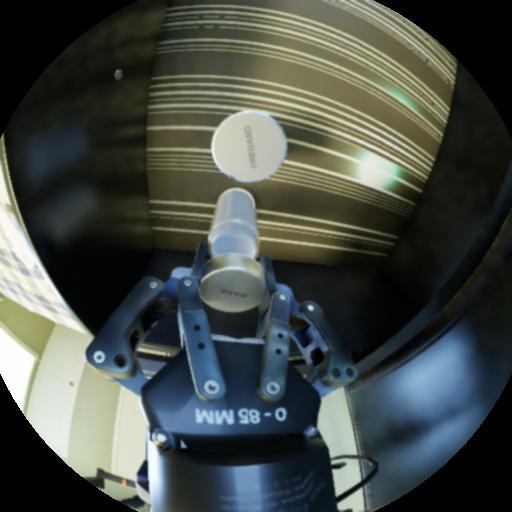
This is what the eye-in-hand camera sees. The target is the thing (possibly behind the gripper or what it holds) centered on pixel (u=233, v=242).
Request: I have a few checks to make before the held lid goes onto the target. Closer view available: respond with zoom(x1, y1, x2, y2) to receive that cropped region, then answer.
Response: zoom(170, 190, 310, 330)
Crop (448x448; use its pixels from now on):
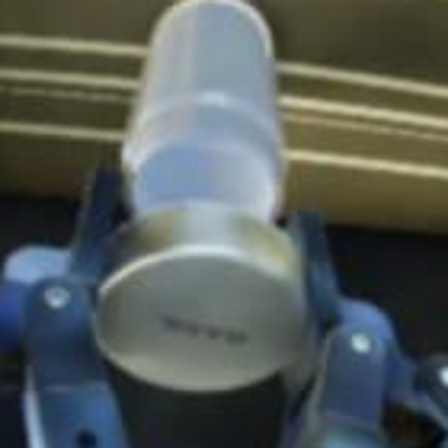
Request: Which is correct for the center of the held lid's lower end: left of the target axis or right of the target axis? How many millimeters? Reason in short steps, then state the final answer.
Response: Leading end at [200, 282], target at [204, 168]
Gap along the axis ≈ 37.1 mm
Pushed straight on, it lands at [205, 178]
Its miss has a component of 1.5 px right
Scale that way ≈ 3.87 px/mm
Offset = 1.5 / 3.87 = 0.4 mm
So: 0.4 mm right
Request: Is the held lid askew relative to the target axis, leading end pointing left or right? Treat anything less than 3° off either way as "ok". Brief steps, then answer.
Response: Leading end at [200, 282]
10 mm back along its center line: [200, 317]
If it were straight, that would be at [199, 317]
The difference has a component of 0.7 px right
At about 4.91 px/mm, that's 0.7 / 4.91 = 0.1 mm
Its back end leans asin(0.1 / 10) = 1° that way, so its leading end points left
So: ok
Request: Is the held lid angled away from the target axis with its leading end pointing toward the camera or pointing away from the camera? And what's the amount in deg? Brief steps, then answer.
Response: If it were straight, the held lid would be seen about 46° from end-on
It's seen about 46° from end-on
Its back end leans 46 - 46 = 0°
So: 0°
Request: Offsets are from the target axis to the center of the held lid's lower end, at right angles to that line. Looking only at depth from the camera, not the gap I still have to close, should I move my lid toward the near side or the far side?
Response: Toward the near side.
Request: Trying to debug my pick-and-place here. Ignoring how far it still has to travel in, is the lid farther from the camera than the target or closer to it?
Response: Farther
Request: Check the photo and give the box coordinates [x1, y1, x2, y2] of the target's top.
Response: [123, 97, 286, 230]
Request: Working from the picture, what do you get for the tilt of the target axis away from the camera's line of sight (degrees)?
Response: 36
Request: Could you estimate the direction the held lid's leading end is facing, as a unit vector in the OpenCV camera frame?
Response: [-0.07, -0.63, 0.77]
